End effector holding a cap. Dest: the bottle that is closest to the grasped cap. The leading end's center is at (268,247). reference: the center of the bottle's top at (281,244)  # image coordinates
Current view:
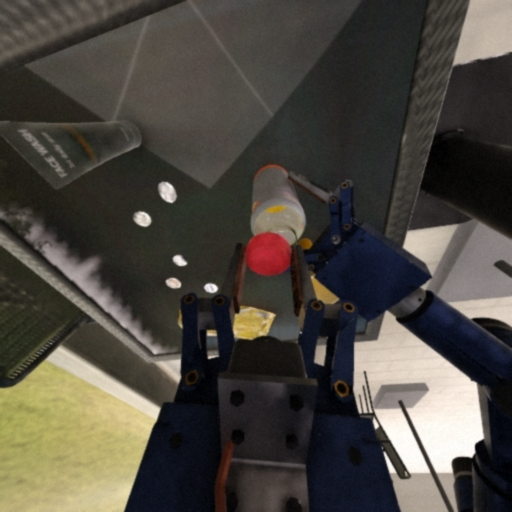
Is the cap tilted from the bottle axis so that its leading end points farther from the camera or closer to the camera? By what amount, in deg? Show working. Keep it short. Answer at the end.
If it were straight, the cap would be seen about 36° from end-on
It's seen about 45° from end-on
Its tail end leans 45 - 36 = 9° farther from the camera, so its leading end points closer to the camera
Final answer: 9 degrees closer
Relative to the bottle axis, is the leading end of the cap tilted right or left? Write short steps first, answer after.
Leading end at (268,247)
10 mm back along its center line: (268,255)
If it were straight, that would be at (269,254)
The difference has a component of 0.9 px left
At about 1.18 px/mm, that's 0.9 / 1.18 = 0.8 mm
Its tail end leans asin(0.8 / 10) = 5° that way, so its leading end points right
Final answer: right
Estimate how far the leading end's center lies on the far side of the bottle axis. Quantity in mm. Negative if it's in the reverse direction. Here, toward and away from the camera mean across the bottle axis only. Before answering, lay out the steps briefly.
Leading end at (268,247), bottle at (281,244)
Gap along the axis ≈ 10.2 mm
Pushed straight on, it lands at (268,241)
Its miss has a component of 4.8 px closer to the camera
Scale that way ≈ 0.88 px/mm
Offset = 4.8 / 0.88 = 5.5 mm
Final answer: -5.5
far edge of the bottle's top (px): (282,256)
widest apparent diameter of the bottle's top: 32 px
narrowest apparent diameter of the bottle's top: 26 px
